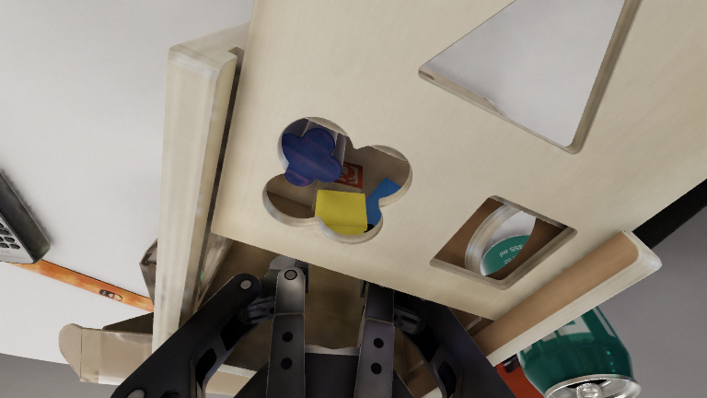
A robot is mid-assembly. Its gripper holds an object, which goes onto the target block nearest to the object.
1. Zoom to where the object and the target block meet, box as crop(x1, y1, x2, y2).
crop(270, 140, 380, 250)
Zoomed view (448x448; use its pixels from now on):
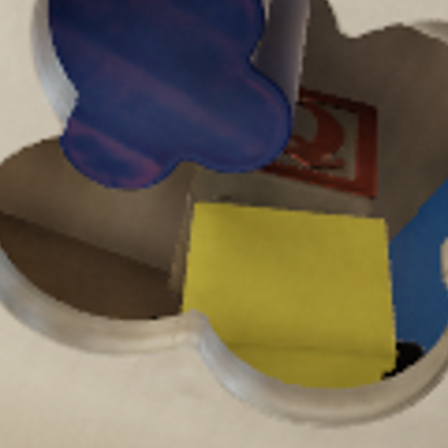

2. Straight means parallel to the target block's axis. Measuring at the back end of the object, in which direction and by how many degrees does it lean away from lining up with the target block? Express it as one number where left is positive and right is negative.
-4°

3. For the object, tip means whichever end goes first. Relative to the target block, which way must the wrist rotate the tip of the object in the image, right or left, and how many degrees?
Right, 4 degrees

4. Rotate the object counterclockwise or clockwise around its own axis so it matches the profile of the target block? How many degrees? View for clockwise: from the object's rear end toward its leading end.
clockwise, 7 deg

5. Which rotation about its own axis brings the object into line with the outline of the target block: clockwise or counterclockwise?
clockwise

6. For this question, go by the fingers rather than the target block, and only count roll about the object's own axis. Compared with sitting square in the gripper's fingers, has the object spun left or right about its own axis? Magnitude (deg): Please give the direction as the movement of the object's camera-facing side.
right, 2 deg

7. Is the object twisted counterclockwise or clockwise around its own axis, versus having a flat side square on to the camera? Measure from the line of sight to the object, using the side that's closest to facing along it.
clockwise
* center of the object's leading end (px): (280, 281)
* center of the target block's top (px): (267, 249)
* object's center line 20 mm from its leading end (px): (278, 370)
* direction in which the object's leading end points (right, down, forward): [-0.02, -0.64, 0.77]
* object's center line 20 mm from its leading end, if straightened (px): (270, 365)
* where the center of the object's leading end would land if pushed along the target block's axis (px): (284, 250)
